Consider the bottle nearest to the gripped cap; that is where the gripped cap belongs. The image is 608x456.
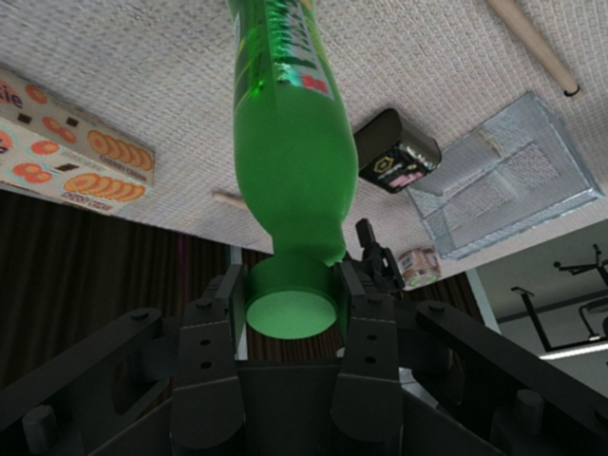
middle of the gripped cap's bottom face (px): (291, 283)
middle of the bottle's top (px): (310, 258)
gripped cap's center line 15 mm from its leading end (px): (291, 311)
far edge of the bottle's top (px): (311, 271)
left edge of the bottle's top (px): (275, 263)
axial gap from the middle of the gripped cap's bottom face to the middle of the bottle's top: 10.0 mm
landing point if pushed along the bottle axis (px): (288, 263)

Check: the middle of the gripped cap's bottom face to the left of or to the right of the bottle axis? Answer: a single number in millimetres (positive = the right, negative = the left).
-10.6

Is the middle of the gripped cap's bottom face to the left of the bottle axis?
yes

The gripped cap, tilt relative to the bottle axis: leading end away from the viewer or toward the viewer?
away

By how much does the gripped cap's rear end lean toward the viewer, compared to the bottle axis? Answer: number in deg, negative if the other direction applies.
17

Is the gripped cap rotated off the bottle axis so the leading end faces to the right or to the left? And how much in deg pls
right, 5°
